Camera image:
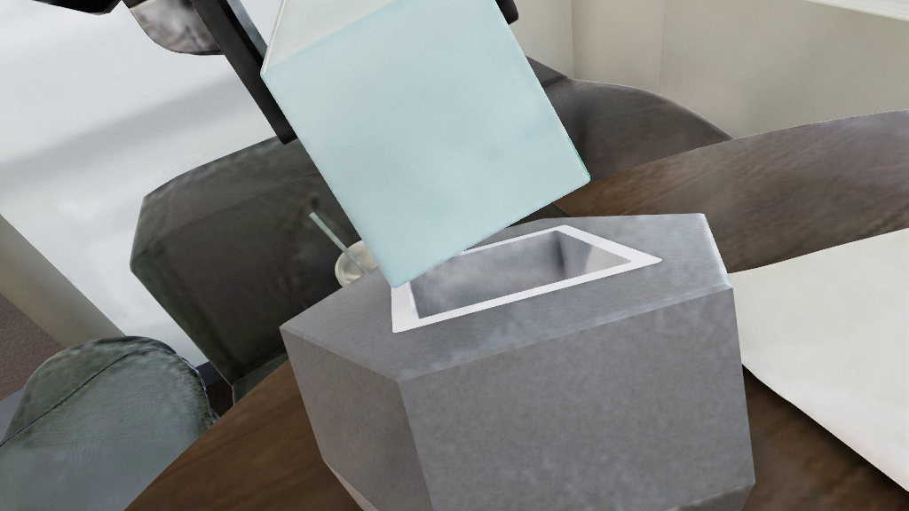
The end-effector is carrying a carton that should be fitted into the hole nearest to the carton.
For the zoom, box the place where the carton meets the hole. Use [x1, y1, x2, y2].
[290, 0, 770, 480]
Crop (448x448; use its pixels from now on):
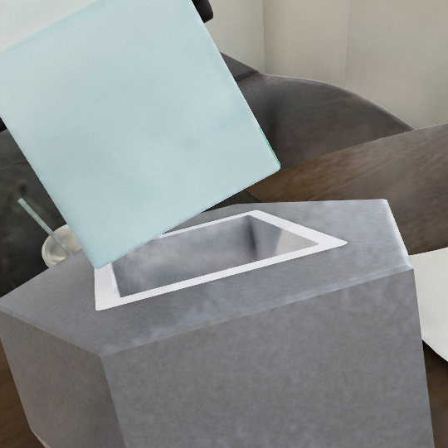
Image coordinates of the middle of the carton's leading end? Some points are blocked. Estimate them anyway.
(177, 217)
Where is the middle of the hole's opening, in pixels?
(195, 248)
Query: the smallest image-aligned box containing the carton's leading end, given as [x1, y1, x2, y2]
[98, 168, 283, 275]
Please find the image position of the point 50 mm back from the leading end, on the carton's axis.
(88, 59)
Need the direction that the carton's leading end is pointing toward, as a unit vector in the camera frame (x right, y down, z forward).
[0.50, 0.86, 0.11]
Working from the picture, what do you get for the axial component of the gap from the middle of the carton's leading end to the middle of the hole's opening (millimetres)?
10.4 mm
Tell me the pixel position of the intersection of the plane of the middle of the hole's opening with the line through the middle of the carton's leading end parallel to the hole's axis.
(185, 251)
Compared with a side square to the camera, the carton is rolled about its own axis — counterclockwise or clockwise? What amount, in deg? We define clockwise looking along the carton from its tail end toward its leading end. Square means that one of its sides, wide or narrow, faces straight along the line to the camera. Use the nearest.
Counterclockwise, 5°
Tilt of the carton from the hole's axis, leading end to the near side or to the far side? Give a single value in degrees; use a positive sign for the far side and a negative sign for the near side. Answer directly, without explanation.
-5
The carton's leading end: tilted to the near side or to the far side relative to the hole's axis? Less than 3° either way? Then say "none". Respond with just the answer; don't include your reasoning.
Near side
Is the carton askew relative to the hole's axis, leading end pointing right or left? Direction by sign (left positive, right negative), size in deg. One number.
-17
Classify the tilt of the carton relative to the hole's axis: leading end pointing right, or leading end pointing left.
Right
